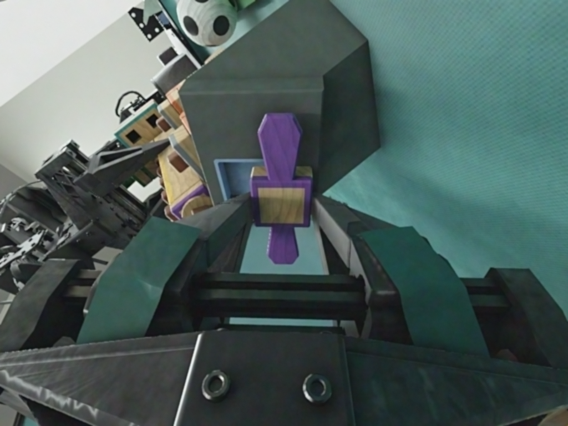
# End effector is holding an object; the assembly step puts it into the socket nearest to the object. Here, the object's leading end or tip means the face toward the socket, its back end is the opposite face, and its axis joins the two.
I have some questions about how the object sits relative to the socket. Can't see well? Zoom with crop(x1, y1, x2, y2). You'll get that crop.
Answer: crop(180, 90, 380, 290)
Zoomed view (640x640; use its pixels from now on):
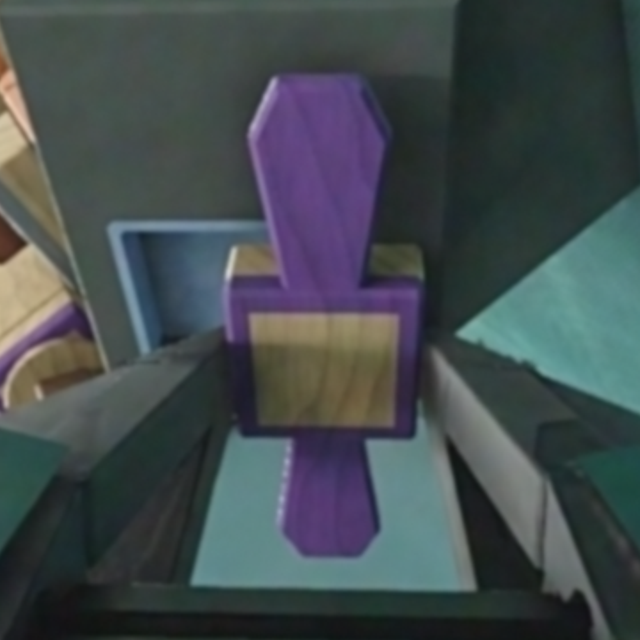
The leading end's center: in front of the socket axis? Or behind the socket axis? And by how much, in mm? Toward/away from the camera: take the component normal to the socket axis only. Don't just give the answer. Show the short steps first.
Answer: Leading end at (328, 318), socket at (229, 304)
Gap along the axis ≈ 4.4 mm
Pushed straight in, it lands at (329, 302)
Its miss has a component of 16.2 px toward the viewer
Scale that way ≈ 4.07 px/mm
Offset = 16.2 / 4.07 = 4.0 mm
=> 4.0 mm in front
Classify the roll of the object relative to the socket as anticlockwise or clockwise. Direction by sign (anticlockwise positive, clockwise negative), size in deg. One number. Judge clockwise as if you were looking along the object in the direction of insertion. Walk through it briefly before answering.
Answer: Across its leading end, its midline runs from (240, 317) to (417, 319)
Matched to the socket, that would run from (240, 319) to (417, 317)
So it's rolled about 1° clockwise
=> -1
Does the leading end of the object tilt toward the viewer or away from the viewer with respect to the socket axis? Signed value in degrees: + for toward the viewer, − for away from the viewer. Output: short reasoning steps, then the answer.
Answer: If it were straight, the object would be seen about 43° from end-on
It's seen about 35° from end-on
Its back end leans 43 - 35 = 8° toward the viewer, so its leading end points away from the viewer
=> -8
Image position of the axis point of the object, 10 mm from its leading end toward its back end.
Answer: (326, 351)
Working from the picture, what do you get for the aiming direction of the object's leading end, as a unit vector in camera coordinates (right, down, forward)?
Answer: [0.03, -0.63, 0.77]
